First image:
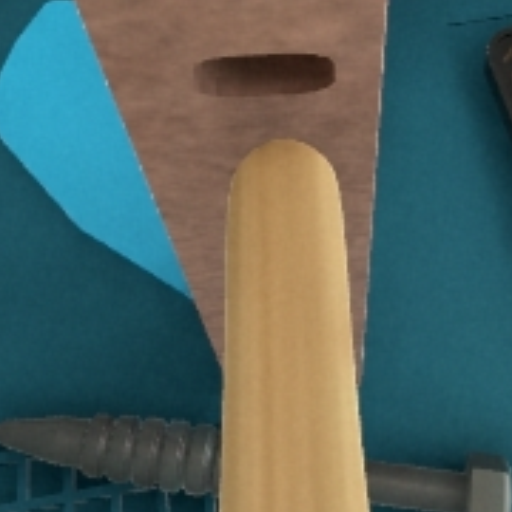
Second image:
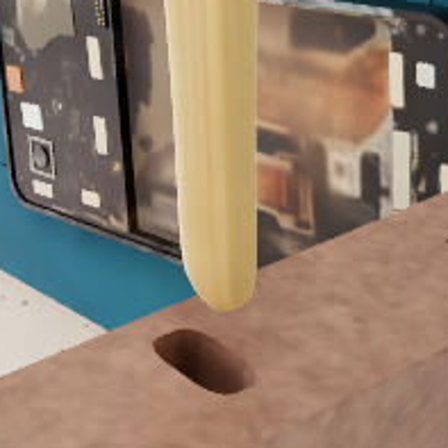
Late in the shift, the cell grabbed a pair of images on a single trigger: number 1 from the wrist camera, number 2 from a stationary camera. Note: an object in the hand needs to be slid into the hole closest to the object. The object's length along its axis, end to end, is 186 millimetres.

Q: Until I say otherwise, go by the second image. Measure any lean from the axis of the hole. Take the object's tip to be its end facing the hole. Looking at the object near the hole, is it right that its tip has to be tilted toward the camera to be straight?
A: Yes
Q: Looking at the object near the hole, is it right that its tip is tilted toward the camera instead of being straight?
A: No
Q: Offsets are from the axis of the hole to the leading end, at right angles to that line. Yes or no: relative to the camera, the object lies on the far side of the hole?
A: Yes
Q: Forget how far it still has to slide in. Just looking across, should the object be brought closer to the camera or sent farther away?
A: closer
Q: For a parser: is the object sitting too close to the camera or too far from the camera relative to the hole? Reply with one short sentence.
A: It is too far from the camera.
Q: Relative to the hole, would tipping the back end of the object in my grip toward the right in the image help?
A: Yes
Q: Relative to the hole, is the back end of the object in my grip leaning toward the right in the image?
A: No
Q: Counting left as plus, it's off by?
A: -1 mm
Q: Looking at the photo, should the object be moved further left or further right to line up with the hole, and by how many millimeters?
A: Further left, 1 mm
